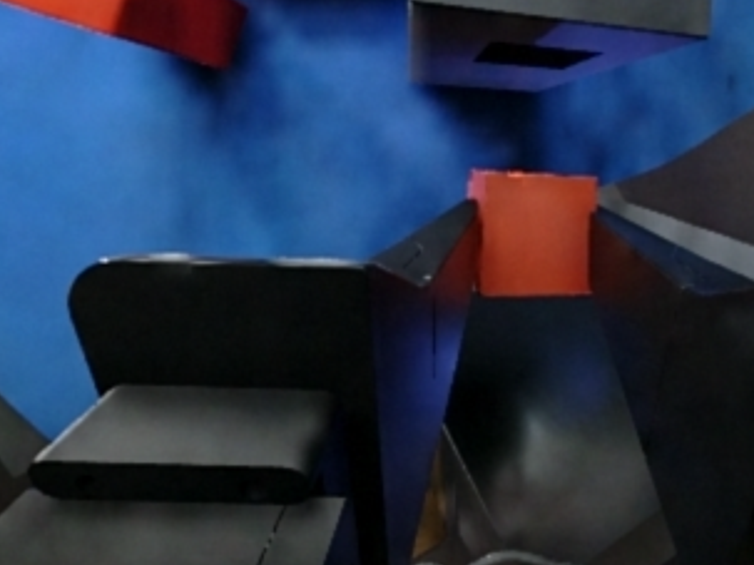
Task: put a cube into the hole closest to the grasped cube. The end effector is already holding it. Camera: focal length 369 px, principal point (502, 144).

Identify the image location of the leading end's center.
(528, 173)

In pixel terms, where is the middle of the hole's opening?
(532, 57)

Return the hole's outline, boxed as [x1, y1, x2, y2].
[472, 41, 605, 69]

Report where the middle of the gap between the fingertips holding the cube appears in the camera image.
(522, 217)

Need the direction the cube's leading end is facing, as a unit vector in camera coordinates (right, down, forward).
[0.06, -1.00, 0.06]

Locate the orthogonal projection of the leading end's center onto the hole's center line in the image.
(527, 173)

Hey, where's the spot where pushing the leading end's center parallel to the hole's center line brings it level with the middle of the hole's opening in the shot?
(533, 57)

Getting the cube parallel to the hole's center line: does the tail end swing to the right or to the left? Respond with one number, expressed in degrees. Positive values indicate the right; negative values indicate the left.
1

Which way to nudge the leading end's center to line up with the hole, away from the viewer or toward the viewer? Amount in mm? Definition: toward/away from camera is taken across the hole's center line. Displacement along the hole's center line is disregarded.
Hard to tell from this view: probably between 4.0 mm toward and 11.0 mm away. I'd look again from closer, or from another side.

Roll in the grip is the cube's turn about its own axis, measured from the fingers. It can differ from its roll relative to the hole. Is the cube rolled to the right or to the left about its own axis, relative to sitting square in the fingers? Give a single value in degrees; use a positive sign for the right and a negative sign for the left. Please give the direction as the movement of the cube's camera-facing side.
12

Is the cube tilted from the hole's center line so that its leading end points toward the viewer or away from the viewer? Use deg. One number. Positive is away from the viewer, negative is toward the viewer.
5

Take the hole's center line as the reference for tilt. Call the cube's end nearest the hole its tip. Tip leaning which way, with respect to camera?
Away from the camera.

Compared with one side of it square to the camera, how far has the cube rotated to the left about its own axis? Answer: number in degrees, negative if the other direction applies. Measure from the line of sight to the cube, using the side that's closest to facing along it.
-17
